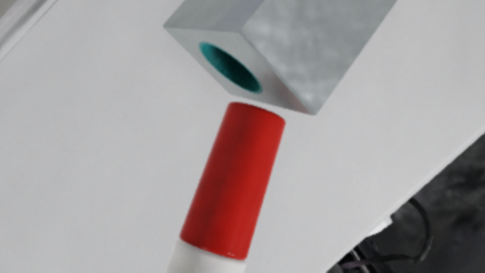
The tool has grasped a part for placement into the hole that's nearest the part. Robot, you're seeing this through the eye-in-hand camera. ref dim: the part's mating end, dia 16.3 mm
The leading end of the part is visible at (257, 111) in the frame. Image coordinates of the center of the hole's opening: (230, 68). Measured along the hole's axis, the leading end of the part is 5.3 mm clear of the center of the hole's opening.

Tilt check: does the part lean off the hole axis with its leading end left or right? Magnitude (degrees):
Left, 18.5 degrees
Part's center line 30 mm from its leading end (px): (218, 228)
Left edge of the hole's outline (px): (201, 46)
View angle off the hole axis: 74.0 degrees
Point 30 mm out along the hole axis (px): (156, 161)
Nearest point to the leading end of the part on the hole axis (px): (217, 84)
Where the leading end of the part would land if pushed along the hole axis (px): (269, 95)
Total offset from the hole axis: 12.5 mm
